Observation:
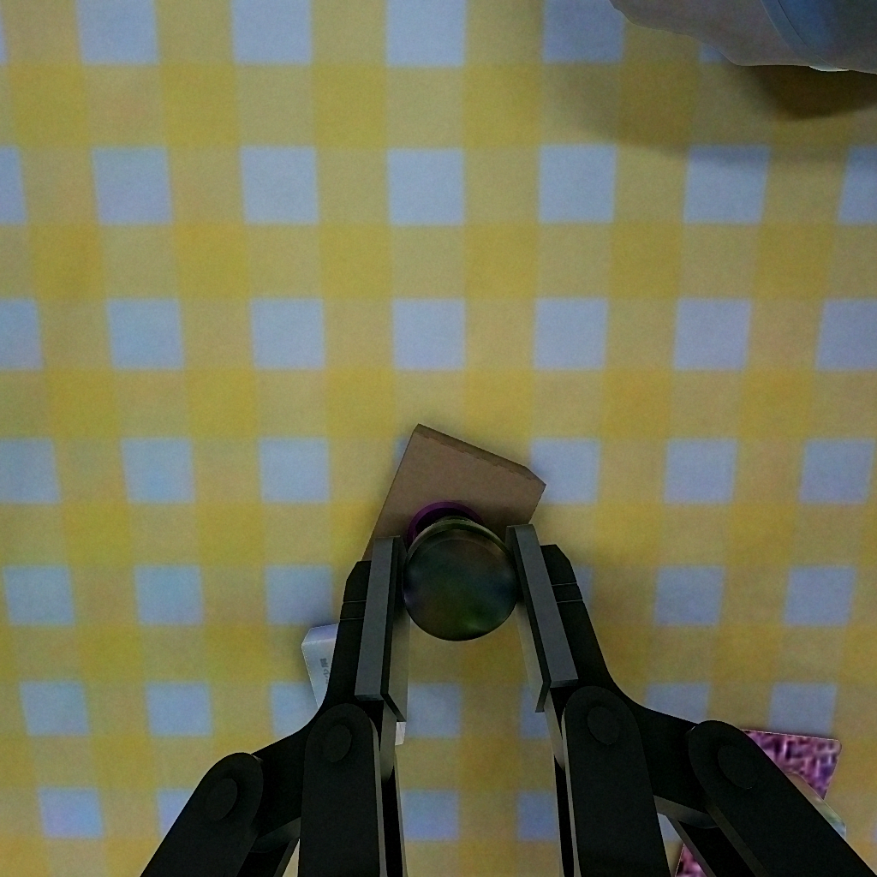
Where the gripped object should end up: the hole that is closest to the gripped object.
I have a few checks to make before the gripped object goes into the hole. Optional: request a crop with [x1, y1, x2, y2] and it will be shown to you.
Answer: [350, 480, 520, 650]
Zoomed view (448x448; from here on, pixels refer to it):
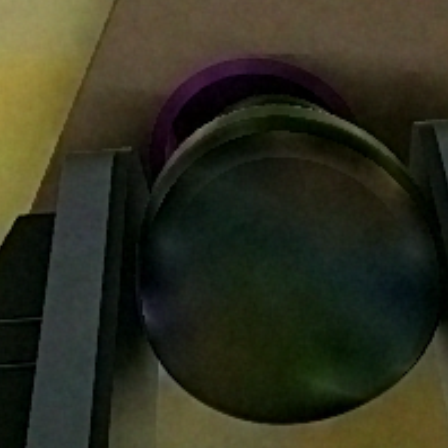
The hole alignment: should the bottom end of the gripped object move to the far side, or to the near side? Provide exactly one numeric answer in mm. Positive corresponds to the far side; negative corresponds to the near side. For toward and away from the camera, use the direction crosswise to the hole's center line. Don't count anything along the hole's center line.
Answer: -0.6
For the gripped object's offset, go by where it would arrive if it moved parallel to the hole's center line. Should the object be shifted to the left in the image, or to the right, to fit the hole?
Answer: It should be shifted to the left.
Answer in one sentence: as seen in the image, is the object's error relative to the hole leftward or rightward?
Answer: Its error is rightward.
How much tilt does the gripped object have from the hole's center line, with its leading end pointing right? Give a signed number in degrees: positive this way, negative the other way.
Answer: 1.4
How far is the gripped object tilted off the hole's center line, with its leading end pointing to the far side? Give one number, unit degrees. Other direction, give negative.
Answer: 4.0
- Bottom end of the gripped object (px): [278, 174]
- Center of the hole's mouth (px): [257, 160]
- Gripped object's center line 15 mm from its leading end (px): [280, 222]
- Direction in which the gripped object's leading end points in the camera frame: [0.03, -0.06, 1.00]
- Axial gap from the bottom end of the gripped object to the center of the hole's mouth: 3.2 mm
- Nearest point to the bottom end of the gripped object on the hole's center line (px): [258, 171]
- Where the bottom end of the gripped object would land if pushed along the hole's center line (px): [277, 163]
